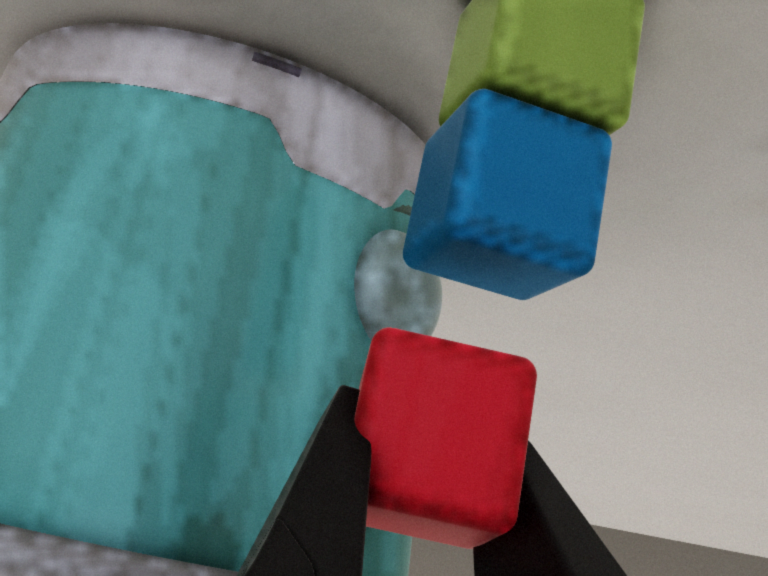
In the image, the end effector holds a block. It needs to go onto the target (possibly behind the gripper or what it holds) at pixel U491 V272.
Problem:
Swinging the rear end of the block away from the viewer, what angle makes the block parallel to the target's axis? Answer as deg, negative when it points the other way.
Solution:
7

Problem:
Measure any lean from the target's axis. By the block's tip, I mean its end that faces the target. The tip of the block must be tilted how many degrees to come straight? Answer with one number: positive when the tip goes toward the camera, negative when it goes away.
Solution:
+7°

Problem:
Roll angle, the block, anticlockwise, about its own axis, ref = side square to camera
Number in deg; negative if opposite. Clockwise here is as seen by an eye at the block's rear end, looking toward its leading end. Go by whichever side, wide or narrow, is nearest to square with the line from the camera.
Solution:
-6

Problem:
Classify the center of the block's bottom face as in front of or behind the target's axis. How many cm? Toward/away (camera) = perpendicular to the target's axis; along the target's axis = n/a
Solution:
In front, 0.5 cm

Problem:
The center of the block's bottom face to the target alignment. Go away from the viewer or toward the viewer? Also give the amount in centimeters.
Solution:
Away, 0.5 cm

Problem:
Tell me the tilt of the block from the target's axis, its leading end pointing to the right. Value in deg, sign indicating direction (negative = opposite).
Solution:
0

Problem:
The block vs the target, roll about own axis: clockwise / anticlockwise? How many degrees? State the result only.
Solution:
Anticlockwise, 13°

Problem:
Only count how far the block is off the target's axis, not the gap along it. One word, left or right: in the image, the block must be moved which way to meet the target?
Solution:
right

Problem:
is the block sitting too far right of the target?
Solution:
no

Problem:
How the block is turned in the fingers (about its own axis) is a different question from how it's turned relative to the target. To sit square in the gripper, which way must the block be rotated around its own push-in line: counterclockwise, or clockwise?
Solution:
It must be rotated clockwise, by 14 degrees.

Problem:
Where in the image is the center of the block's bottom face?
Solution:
[445, 363]

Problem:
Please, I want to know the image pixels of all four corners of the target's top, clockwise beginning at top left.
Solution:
[399, 268], [449, 232], [594, 276], [526, 305]

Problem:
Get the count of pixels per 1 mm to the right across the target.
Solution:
5.9

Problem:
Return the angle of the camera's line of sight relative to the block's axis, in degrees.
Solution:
71°

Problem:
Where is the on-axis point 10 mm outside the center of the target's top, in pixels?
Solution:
[481, 328]

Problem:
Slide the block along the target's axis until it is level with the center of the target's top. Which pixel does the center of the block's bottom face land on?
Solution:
[465, 258]

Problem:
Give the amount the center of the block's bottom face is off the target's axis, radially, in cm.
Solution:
0.7 cm
